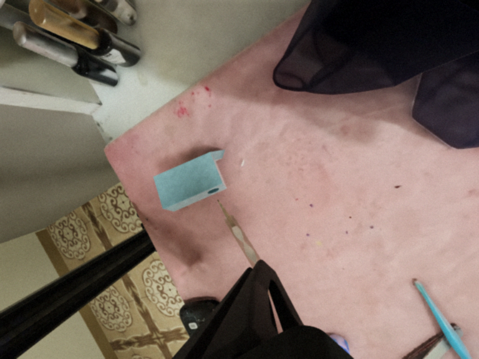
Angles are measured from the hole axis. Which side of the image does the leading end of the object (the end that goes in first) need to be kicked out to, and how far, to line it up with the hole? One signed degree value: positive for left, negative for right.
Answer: -9°

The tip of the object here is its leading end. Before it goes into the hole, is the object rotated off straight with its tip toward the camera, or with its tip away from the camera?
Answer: It's rotated with its tip away from the camera.

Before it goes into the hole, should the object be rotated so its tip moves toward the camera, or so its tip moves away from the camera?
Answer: It should be rotated so its tip moves toward the camera.
